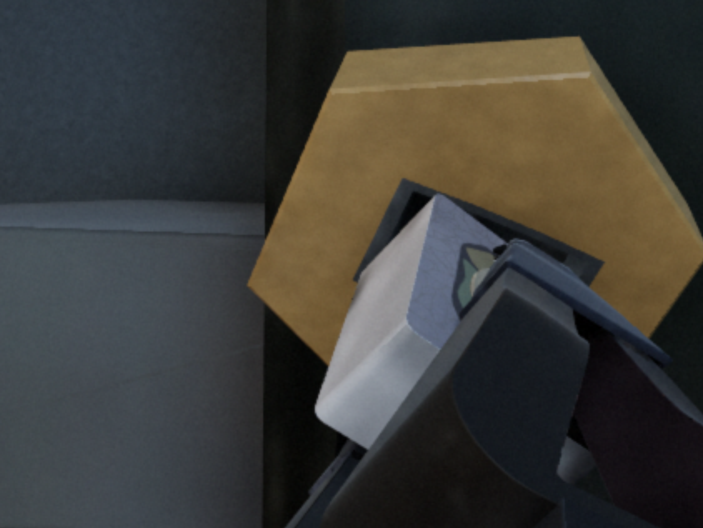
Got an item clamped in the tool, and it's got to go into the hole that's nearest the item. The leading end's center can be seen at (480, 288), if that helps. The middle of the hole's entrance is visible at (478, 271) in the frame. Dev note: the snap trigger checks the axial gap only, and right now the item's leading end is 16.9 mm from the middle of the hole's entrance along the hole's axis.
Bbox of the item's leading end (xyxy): [363, 190, 594, 375]
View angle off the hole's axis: 34 degrees
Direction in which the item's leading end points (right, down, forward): [0.02, -0.47, 0.88]
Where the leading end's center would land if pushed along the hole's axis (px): (481, 239)
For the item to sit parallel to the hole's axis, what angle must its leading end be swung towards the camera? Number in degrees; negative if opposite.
0
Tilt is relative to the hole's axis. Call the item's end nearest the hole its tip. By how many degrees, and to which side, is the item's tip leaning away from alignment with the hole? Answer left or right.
3 degrees, right
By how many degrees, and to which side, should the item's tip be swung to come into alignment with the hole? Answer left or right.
3 degrees, left
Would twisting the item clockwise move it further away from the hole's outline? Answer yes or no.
Yes
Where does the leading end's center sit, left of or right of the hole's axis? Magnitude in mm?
Right, 0.4 mm
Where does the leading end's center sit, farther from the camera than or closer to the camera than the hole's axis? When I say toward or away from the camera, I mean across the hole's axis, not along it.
Closer
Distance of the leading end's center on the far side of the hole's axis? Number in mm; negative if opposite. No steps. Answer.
-7.5
